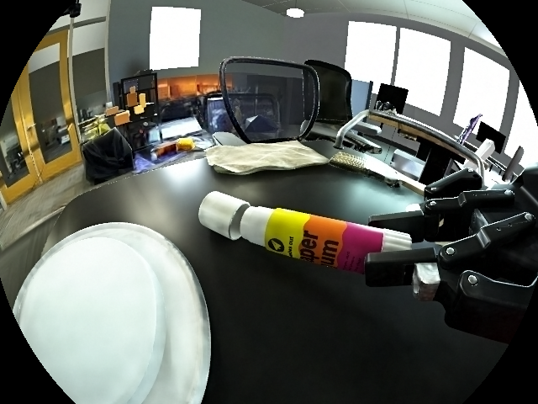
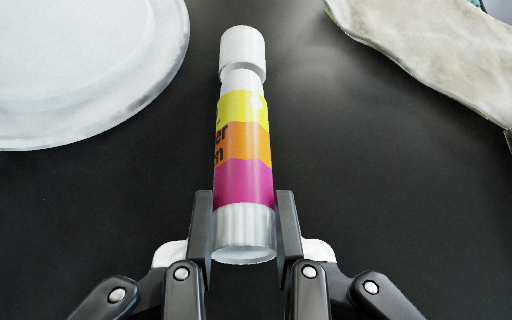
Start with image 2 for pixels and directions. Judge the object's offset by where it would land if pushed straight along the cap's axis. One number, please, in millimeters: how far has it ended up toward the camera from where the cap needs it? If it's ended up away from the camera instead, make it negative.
+2.4 mm
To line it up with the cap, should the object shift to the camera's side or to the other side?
the other side
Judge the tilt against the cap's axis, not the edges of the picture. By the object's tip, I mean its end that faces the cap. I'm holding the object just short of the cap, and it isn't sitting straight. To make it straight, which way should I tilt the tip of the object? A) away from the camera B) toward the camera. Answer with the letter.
B
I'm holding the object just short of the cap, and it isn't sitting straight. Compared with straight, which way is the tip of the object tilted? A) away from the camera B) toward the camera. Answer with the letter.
A
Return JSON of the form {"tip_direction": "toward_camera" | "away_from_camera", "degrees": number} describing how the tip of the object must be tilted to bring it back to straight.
{"tip_direction": "toward_camera", "degrees": 9}
